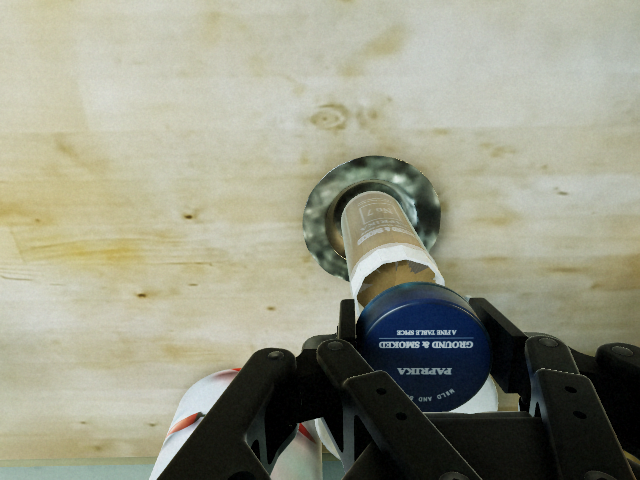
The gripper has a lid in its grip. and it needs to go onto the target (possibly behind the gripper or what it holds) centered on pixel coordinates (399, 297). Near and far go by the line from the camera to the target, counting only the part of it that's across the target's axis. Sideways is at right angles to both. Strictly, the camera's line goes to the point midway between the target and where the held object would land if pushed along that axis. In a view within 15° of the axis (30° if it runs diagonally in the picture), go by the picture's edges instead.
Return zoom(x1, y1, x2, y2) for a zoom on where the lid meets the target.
zoom(330, 240, 570, 480)
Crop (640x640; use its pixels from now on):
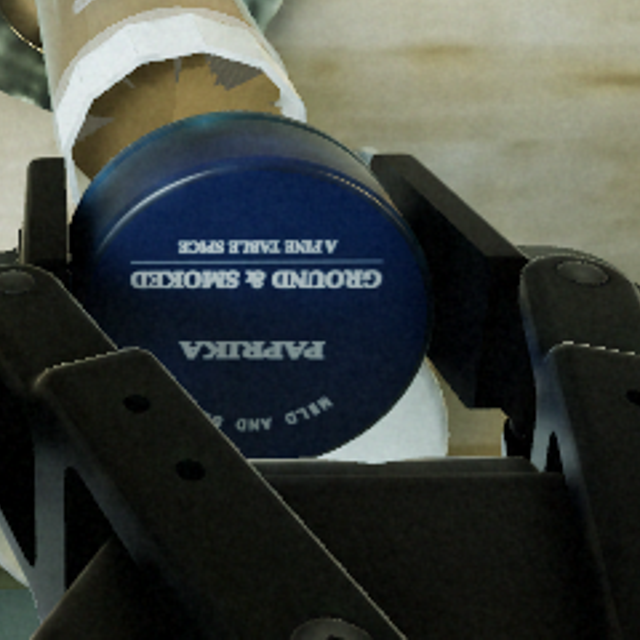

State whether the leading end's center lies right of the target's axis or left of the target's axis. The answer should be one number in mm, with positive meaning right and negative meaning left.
+0.2

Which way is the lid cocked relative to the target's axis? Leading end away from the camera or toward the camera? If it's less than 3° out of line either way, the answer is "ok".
away

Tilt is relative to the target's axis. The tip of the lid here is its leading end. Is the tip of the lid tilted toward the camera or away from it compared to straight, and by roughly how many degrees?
Away from the camera, 10°

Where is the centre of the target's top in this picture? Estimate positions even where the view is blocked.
(186, 154)

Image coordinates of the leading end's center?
(229, 264)

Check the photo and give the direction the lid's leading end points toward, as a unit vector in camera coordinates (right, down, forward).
[0.05, -0.27, 0.96]

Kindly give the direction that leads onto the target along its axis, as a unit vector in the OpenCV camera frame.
[-0.02, -0.42, 0.91]

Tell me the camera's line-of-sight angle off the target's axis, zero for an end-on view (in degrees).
36°

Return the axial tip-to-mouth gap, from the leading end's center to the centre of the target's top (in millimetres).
31.1 mm

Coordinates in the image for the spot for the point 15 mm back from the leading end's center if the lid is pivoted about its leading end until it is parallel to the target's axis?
(256, 334)

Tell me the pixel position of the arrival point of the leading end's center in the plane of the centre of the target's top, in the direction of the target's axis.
(186, 152)
